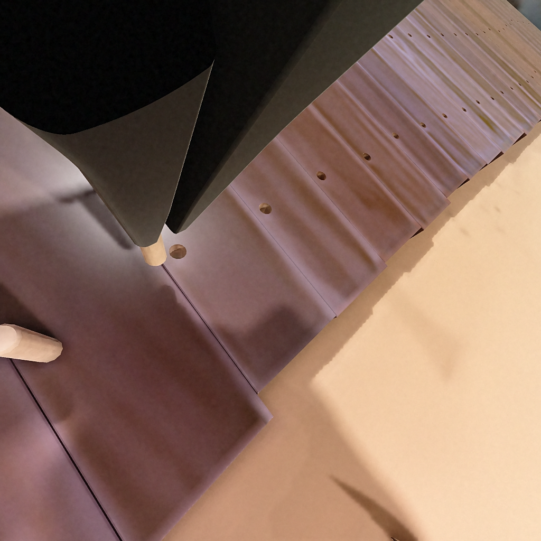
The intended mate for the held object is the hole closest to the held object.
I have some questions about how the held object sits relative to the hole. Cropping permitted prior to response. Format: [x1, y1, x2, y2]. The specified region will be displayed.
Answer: [110, 220, 210, 320]
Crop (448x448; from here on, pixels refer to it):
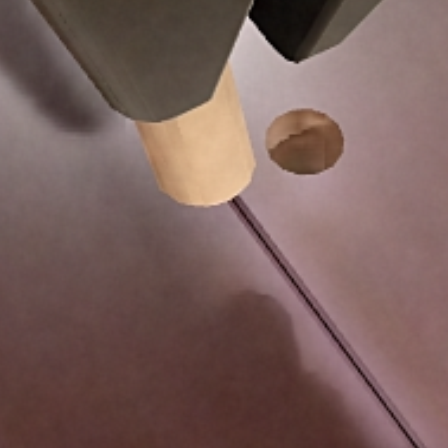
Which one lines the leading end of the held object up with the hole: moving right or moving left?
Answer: right
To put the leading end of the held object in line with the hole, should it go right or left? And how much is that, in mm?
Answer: right, 6 mm
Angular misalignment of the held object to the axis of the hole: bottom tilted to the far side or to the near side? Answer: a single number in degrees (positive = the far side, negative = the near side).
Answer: -13.6
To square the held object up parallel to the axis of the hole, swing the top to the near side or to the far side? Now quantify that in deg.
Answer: near side, 13.6°
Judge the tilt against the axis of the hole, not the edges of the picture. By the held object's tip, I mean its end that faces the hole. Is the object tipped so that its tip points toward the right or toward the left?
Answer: Its tip points toward the right.
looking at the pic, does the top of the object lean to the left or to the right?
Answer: left
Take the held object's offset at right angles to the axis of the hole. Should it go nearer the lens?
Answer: No
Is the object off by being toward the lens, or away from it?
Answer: Toward the lens, 7 mm.
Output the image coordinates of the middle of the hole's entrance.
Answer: x=305, y=141
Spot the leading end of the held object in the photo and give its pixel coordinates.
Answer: x=207, y=175
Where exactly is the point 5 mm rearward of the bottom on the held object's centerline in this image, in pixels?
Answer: x=191, y=122
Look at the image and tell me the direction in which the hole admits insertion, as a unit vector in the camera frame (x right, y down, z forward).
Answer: [-0.33, 0.38, 0.86]
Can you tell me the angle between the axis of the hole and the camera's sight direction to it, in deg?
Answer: 26.7°
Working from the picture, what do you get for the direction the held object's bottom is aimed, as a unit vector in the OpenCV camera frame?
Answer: [-0.17, 0.58, 0.80]
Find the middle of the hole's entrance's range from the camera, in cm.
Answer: 8.7 cm
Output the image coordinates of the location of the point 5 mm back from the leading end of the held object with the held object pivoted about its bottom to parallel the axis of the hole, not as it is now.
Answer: x=201, y=138
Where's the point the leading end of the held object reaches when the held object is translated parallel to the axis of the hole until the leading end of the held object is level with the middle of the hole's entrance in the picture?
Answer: x=218, y=234
